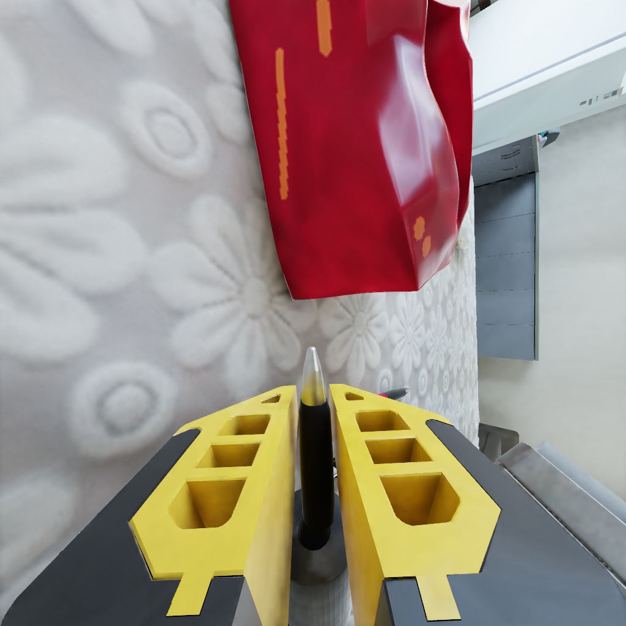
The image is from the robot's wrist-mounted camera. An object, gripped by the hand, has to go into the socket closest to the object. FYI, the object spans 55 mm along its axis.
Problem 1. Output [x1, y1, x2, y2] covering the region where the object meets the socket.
[220, 390, 420, 590]
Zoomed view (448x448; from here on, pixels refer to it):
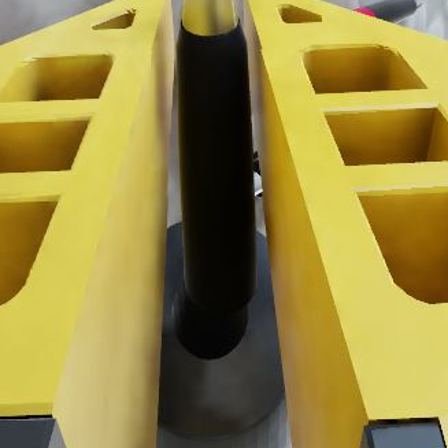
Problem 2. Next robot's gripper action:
Swing the object's back end 16° closer to the camera, pivoting on its leading end. Shift the object 0.002 m left. Then slide it straight in.
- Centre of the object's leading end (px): x=220, y=278
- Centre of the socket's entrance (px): x=208, y=311
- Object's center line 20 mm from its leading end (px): x=215, y=154
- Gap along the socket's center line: 0.009 m
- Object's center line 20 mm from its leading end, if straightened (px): x=215, y=191
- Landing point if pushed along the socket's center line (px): x=221, y=312
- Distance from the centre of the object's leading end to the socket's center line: 0.002 m
